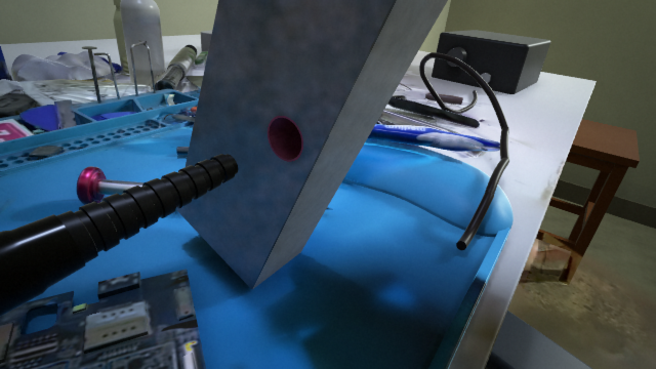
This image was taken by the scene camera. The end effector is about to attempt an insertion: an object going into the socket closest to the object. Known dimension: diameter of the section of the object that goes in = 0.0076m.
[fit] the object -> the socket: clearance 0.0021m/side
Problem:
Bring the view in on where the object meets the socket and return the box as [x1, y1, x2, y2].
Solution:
[130, 0, 350, 220]
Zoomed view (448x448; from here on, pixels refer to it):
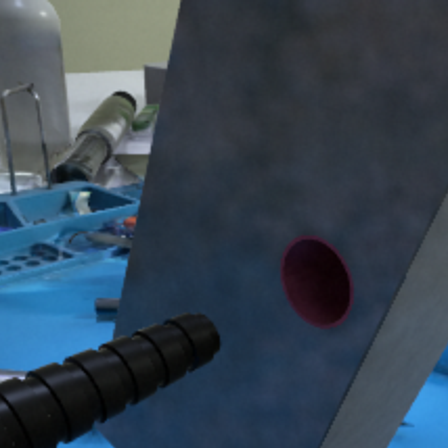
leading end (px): (207, 332)
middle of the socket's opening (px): (315, 282)
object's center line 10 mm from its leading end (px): (134, 367)
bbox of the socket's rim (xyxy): [283, 239, 350, 324]
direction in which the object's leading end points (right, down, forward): [0.63, -0.42, 0.65]
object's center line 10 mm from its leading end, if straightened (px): (136, 360)
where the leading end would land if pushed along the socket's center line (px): (312, 291)

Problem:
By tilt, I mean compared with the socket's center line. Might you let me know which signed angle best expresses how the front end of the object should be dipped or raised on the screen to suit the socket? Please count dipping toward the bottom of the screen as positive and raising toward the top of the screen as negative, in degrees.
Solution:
+3°

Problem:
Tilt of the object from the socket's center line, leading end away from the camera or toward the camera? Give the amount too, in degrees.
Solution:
7 degrees toward

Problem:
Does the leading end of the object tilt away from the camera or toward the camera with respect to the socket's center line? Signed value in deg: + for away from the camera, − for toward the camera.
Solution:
-7

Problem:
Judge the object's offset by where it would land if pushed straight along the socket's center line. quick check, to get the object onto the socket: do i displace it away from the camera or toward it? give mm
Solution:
toward the camera, 1.3 mm

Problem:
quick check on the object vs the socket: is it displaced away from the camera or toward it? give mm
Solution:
away from the camera, 1.3 mm
